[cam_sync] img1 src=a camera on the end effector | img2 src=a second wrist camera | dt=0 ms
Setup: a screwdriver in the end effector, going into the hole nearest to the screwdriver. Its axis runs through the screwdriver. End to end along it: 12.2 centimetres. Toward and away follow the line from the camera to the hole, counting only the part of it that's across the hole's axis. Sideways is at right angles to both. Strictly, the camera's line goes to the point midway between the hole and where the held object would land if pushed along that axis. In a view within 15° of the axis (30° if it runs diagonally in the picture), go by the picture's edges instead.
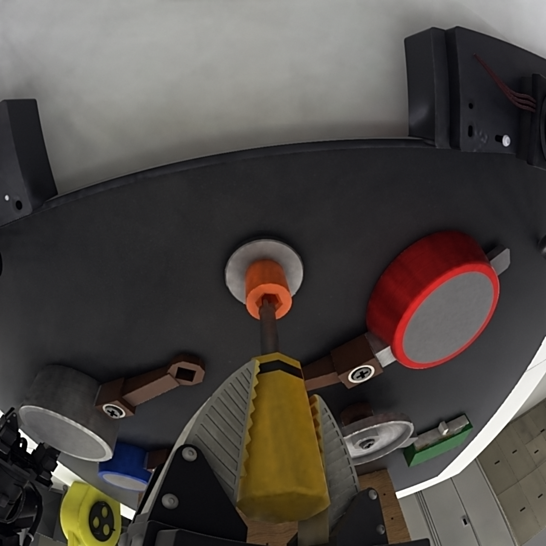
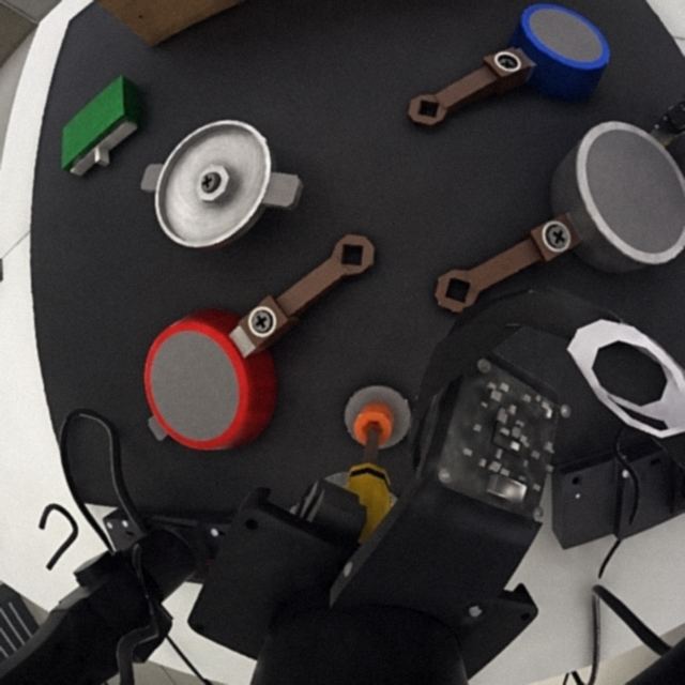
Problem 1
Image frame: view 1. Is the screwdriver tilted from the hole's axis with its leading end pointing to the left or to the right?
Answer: right
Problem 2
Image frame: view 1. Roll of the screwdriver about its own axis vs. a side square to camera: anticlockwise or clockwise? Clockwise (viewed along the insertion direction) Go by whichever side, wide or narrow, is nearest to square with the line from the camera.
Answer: clockwise
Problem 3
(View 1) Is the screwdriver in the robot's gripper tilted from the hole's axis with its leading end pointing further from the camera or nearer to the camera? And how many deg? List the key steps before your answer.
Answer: If it were straight, the screwdriver would be seen about 37° from end-on
It's seen about 27° from end-on
Its back end leans 37 - 27 = 10° nearer to the camera, so its leading end points further from the camera
So: further, 10°
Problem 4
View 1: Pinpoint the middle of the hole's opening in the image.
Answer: [269, 303]
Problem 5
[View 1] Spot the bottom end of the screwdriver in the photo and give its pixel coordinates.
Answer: [266, 305]
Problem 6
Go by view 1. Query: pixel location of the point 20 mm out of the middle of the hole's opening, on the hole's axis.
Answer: [272, 324]
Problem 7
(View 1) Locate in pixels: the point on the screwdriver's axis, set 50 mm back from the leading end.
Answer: [270, 355]
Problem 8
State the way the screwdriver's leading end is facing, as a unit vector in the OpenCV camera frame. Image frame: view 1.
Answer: [-0.05, -0.34, 0.94]
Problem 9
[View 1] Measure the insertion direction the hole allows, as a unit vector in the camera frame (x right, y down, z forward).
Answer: [-0.10, -0.50, 0.86]
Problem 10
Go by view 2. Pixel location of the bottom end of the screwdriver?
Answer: [373, 430]
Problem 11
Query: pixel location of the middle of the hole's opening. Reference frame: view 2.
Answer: [372, 429]
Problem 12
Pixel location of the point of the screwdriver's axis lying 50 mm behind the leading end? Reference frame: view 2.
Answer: [369, 466]
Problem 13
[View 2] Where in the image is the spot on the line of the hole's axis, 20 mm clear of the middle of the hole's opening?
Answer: [368, 437]
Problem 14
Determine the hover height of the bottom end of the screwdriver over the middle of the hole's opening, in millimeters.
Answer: 1.9 mm
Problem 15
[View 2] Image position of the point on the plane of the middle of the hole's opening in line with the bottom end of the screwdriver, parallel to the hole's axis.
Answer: [374, 429]
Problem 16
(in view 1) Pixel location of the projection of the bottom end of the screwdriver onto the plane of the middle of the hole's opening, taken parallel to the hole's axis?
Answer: [266, 303]
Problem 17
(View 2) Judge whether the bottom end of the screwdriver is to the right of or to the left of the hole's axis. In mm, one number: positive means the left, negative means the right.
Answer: -1.3
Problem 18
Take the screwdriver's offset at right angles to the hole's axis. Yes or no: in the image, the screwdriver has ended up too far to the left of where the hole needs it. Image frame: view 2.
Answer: No
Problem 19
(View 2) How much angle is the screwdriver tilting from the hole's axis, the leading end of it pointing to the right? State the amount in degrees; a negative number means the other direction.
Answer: -7
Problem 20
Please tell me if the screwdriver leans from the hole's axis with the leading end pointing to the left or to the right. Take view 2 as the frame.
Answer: left
